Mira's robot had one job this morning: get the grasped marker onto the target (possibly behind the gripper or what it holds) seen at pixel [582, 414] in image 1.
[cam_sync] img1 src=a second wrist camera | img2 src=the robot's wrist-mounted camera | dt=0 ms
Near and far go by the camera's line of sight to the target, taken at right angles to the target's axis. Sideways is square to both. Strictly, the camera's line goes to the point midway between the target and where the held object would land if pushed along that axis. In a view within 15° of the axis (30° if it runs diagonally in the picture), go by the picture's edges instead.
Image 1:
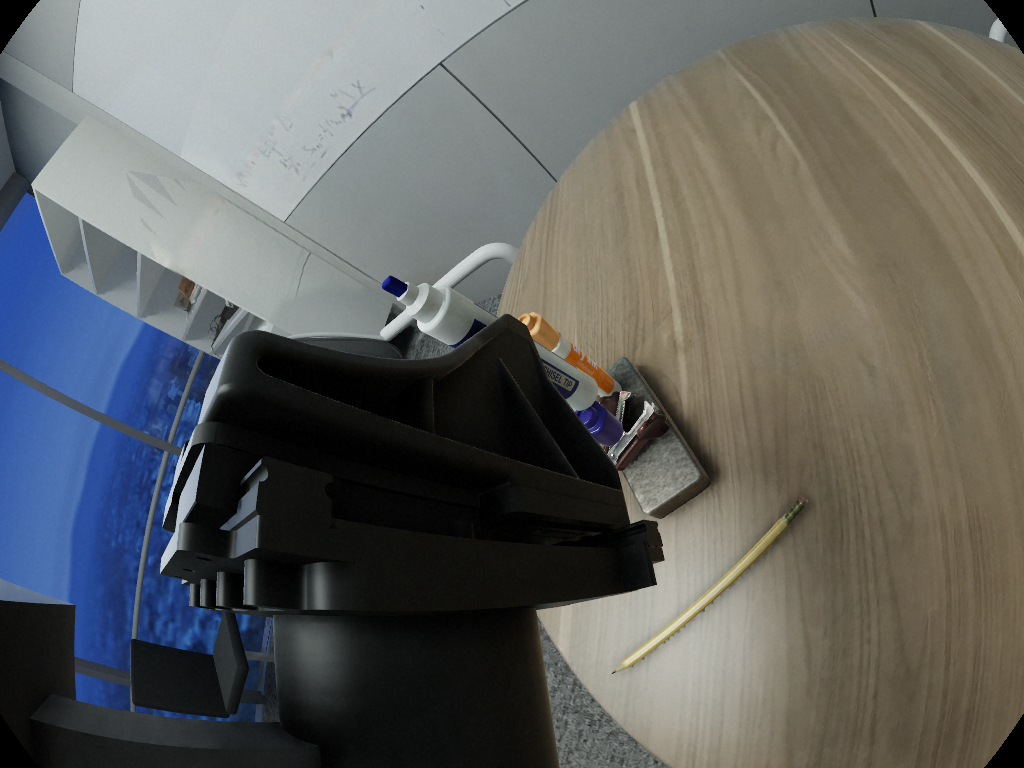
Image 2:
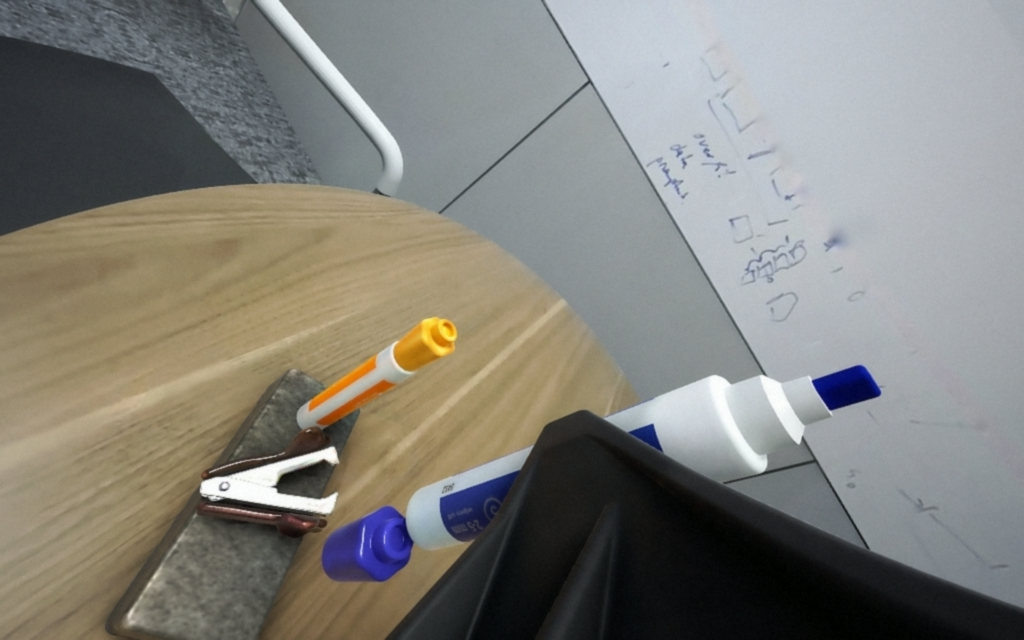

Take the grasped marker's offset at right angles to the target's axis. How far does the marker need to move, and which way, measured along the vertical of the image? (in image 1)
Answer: 8 mm toward the bottom
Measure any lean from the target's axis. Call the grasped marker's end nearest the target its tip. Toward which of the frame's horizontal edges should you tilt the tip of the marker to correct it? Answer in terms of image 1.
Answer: Toward the bottom edge
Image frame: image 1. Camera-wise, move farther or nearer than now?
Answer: Nearer
